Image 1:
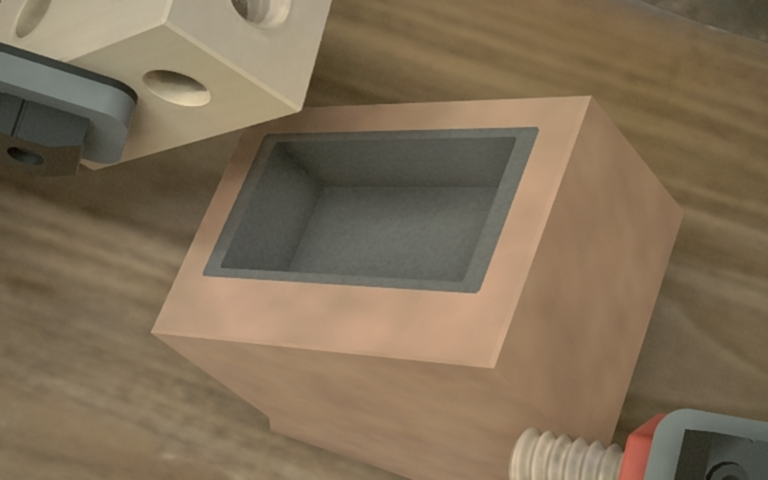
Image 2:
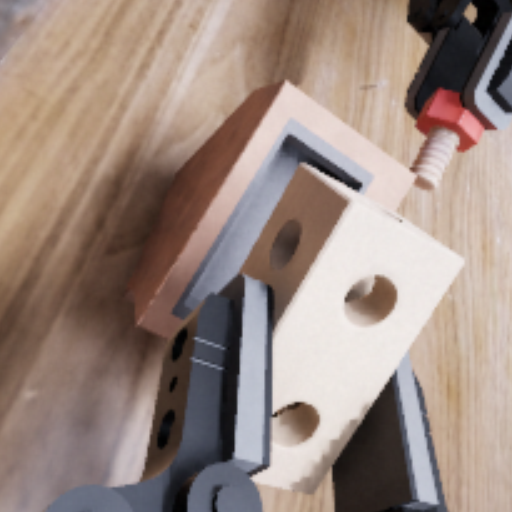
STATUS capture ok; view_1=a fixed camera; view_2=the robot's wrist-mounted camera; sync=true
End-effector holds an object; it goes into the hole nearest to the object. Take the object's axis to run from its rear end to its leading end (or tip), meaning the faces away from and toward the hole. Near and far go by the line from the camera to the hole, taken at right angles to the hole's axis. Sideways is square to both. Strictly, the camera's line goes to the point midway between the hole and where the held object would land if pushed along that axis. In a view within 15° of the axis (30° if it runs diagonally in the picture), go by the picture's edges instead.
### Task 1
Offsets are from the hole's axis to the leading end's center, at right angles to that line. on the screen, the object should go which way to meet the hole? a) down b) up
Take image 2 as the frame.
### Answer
b
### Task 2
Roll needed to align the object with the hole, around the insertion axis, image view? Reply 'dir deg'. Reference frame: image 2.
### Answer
cw 5
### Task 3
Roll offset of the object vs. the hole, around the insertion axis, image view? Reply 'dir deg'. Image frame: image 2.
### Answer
ccw 5
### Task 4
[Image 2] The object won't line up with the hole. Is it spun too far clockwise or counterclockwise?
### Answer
It's spun 5° too far counterclockwise.
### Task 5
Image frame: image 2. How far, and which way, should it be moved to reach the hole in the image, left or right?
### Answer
8.2 mm right
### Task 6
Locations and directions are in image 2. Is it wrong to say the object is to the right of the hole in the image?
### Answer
Yes
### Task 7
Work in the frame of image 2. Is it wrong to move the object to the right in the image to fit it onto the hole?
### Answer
No
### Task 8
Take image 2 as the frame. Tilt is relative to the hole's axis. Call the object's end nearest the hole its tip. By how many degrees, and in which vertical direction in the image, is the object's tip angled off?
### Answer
10° up
